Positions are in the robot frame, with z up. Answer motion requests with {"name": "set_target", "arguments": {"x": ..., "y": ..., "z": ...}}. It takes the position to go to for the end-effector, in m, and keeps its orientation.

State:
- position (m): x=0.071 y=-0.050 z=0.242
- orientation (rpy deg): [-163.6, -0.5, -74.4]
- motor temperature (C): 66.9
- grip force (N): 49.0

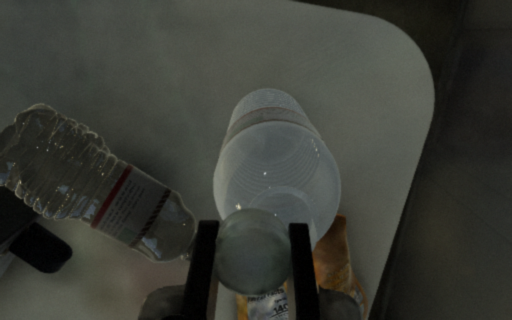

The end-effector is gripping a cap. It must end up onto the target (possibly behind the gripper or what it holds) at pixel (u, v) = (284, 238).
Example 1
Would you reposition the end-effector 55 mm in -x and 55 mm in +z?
{"name": "set_target", "arguments": {"x": 0.016, "y": -0.050, "z": 0.297}}
